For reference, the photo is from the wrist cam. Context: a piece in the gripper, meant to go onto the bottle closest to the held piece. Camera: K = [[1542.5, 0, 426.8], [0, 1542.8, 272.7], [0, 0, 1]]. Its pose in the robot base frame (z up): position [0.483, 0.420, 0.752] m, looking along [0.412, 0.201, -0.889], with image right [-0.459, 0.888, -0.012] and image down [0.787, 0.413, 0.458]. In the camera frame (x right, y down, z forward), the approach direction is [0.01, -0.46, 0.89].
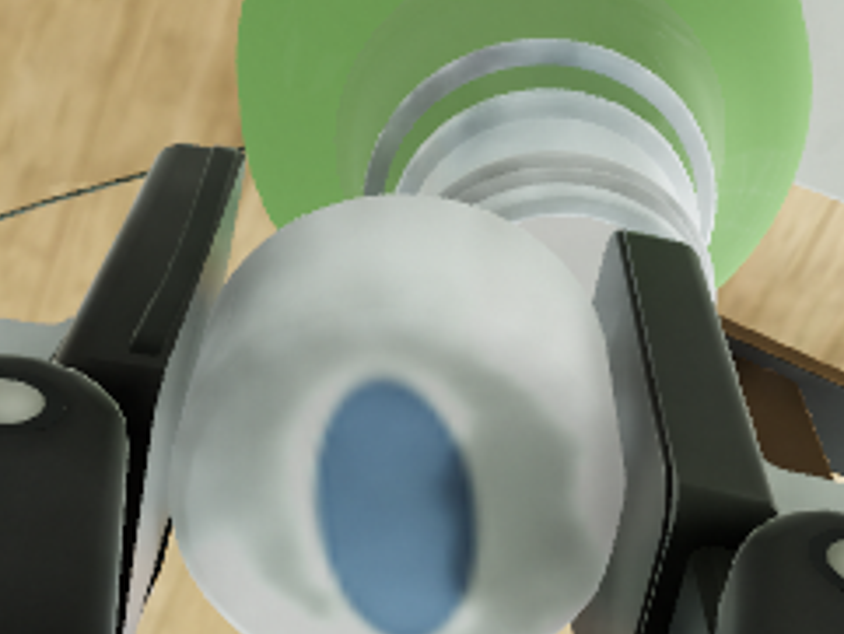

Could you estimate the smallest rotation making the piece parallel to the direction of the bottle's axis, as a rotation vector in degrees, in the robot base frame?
[-1, 1, 0]
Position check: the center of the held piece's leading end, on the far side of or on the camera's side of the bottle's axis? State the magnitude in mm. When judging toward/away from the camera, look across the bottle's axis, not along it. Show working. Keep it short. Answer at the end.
Leading end at (403, 381), bottle at (557, 338)
Gap along the axis ≈ 13.2 mm
Pushed straight on, it lands at (407, 296)
Its miss has a component of 48.5 px towards the camera
Scale that way ≈ 10.75 px/mm
Offset = 48.5 / 10.75 = 4.5 mm
Answer: 4.5 mm to the camera's side
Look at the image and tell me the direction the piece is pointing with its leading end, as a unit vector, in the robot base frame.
[0.01, 0.01, -1.00]
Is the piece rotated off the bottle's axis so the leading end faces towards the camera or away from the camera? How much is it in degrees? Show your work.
Leading end at (403, 381)
10 mm back along its center line: (399, 456)
If it were straight, that would be at (400, 458)
The difference has a component of 2.0 px towards the camera
At about 12.38 px/mm, that's 2.0 / 12.38 = 0.2 mm
Its rear end leans asin(0.2 / 10) = 1° that way, so its leading end points away from the camera
Answer: 1° away
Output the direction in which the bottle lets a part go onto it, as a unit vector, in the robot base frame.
[0.00, 0.00, -1.00]
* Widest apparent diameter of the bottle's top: 316 px
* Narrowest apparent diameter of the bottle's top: 272 px
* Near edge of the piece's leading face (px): (390, 193)
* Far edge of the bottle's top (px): (559, 470)
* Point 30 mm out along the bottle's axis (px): (586, 568)
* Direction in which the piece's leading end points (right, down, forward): [0.02, -0.44, 0.90]
